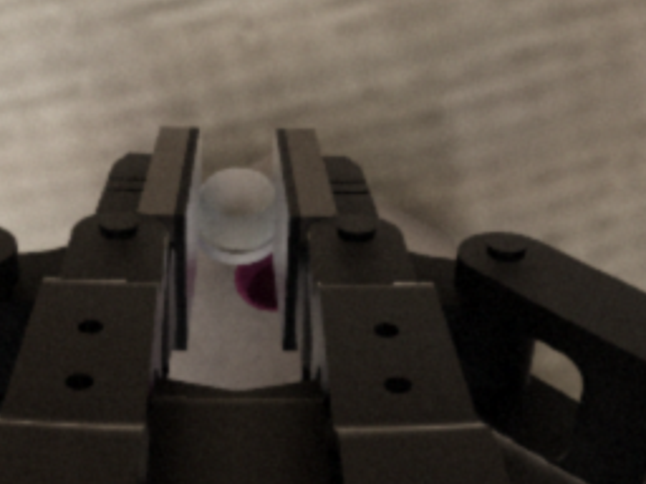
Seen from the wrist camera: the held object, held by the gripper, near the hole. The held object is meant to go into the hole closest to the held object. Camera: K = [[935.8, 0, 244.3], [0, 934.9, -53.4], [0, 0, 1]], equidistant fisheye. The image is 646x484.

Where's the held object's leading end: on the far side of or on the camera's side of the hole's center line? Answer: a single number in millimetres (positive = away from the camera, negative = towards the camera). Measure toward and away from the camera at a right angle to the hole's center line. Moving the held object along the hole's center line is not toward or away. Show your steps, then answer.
Leading end at (237, 235), hole at (279, 273)
Gap along the axis ≈ 17.7 mm
Pushed straight in, it lands at (259, 287)
Its miss has a component of 5.7 px towards the camera
Scale that way ≈ 4.38 px/mm
Offset = 5.7 / 4.38 = 1.3 mm
So: -1.3
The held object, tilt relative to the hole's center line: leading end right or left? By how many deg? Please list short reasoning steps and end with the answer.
Leading end at (237, 235)
10 mm back along its center line: (238, 193)
If it were straight, that would be at (222, 202)
The difference has a component of 17.5 px right
At about 6.07 px/mm, that's 17.5 / 6.07 = 2.9 mm
Its rear end leans asin(2.9 / 10) = 17° that way, so its leading end points left
So: left, 17°
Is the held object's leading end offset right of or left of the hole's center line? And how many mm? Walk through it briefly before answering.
Leading end at (237, 235), hole at (279, 273)
Gap along the axis ≈ 17.7 mm
Pushed straight in, it lands at (259, 287)
Its miss has a component of 23.2 px left
Scale that way ≈ 5.36 px/mm
Offset = 23.2 / 5.36 = 4.3 mm
So: left, 4.3 mm
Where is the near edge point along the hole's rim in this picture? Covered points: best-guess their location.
(292, 304)
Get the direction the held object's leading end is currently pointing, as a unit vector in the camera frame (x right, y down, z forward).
[-0.02, 0.88, 0.47]
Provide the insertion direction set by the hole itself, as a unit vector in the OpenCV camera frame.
[0.23, 0.77, 0.60]
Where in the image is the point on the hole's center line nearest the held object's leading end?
(258, 220)
